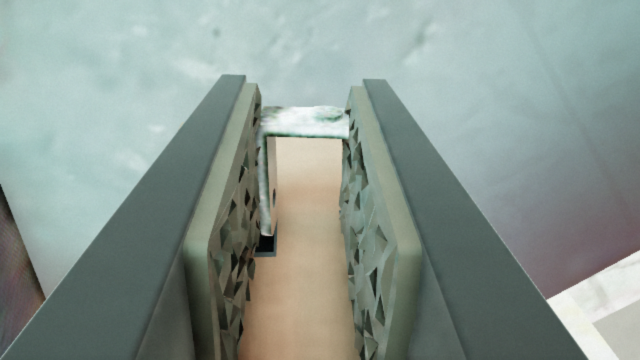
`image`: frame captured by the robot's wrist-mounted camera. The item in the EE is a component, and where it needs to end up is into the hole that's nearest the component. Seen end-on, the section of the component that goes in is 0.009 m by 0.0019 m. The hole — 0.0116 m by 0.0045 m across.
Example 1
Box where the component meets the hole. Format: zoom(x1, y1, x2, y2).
zoom(100, 50, 360, 310)
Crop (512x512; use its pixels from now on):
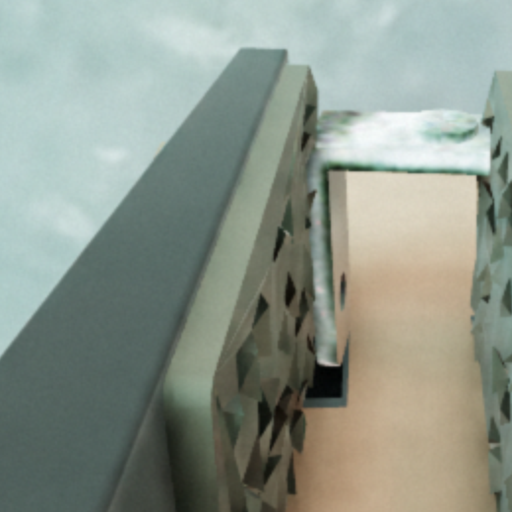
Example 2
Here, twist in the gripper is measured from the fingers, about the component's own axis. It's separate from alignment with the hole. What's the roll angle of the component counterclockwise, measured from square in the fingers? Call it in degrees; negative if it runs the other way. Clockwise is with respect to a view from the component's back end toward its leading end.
-5
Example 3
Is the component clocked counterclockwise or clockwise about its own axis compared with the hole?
clockwise
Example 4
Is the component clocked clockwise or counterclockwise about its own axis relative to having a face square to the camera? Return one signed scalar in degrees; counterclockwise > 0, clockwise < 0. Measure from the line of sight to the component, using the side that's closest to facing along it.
-10
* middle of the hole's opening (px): (319, 360)
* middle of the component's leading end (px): (335, 346)
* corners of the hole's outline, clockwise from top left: (299, 327), (344, 326), (341, 397), (291, 399)
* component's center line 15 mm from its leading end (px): (328, 204)
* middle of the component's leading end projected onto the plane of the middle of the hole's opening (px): (336, 358)
